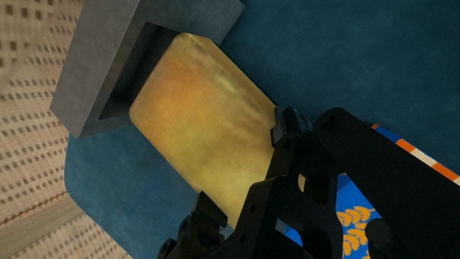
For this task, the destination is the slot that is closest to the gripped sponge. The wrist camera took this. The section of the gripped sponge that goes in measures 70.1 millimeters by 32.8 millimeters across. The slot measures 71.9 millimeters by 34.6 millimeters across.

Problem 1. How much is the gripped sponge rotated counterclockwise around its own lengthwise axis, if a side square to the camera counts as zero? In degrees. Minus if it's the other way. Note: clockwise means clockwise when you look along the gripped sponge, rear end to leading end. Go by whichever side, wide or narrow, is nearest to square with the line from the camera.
29

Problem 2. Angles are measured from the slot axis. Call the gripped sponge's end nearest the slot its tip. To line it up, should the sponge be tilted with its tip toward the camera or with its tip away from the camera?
Tilt it 5° with its tip away from the camera.

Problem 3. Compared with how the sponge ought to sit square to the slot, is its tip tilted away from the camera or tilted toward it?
Toward it
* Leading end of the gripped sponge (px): [165, 74]
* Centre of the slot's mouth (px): [141, 77]
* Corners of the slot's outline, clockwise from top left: [145, 21], [185, 33], [138, 112], [97, 120]
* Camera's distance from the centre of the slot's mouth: 15.1 cm
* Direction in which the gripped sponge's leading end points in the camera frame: [-0.69, -0.72, 0.04]
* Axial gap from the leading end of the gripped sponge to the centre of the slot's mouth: 9.5 mm
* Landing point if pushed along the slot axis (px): [155, 64]
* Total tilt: 5°
